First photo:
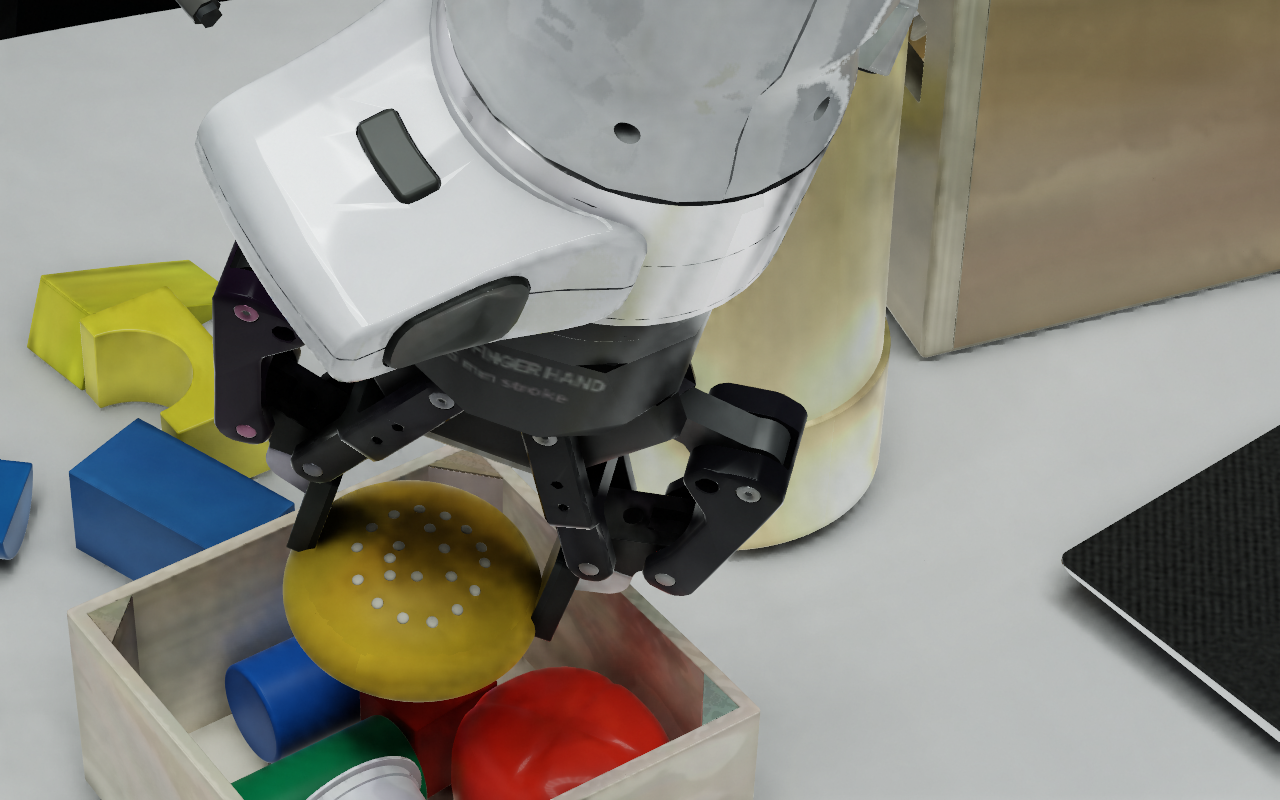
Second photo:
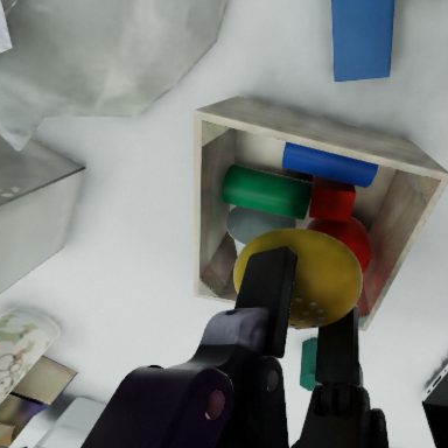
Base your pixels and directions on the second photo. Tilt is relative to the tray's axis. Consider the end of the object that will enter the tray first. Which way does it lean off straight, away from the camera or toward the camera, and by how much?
Toward the camera, 8°
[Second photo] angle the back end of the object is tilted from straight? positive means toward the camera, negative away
-8°
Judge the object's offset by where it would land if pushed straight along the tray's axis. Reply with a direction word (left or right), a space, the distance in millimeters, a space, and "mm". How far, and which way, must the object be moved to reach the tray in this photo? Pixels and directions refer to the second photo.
left 1 mm
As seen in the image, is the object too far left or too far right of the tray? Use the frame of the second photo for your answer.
Too far right
